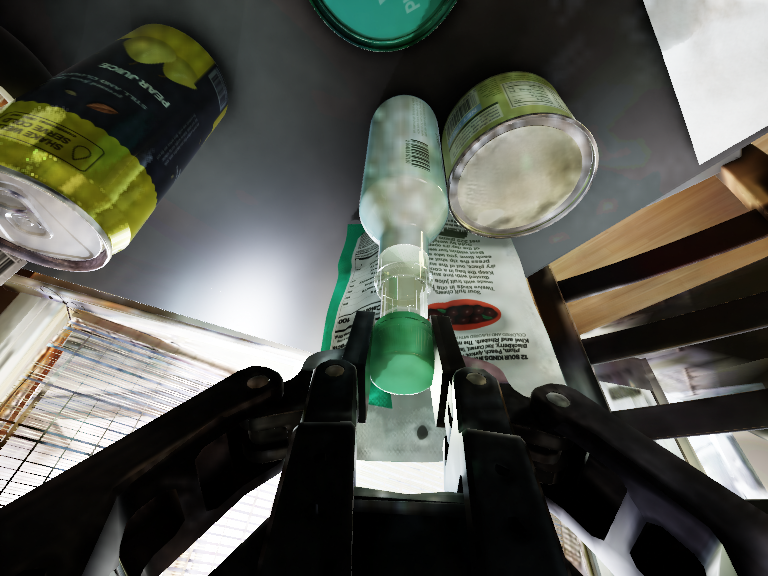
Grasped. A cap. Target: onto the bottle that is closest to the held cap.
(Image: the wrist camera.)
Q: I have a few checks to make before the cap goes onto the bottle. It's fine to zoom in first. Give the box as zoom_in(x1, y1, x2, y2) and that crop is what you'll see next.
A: zoom_in(350, 270, 480, 400)
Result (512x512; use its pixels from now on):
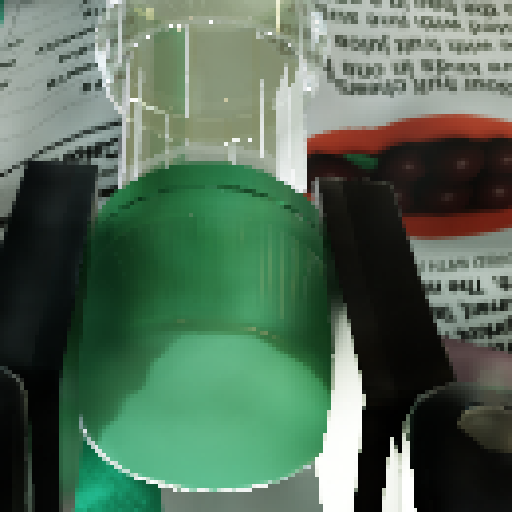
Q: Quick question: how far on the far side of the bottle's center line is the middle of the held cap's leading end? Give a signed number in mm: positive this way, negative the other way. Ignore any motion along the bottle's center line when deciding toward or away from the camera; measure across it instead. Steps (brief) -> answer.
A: Leading end at (210, 253), bottle at (210, 196)
Gap along the axis ≈ 7.7 mm
Pushed straight on, it lands at (210, 187)
Its miss has a component of 8.3 px toward the camera
Scale that way ≈ 5.11 px/mm
Offset = 8.3 / 5.11 = 1.6 mm
=> -1.6
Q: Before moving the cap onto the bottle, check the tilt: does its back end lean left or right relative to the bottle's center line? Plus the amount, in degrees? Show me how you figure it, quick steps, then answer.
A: Leading end at (210, 253)
10 mm back along its center line: (207, 329)
If it were straight, that would be at (210, 346)
The difference has a component of 2.1 px left
At about 10.61 px/mm, that's 2.1 / 10.61 = 0.2 mm
Its back end leans asin(0.2 / 10) = 1° that way, so its leading end points right
=> 1 degree left
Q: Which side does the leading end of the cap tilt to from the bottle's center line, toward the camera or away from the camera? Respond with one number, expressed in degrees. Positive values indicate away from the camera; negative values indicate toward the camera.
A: 16
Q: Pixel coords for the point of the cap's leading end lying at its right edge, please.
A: (333, 256)
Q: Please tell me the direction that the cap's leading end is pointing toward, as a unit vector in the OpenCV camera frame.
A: [0.07, -0.60, 0.80]
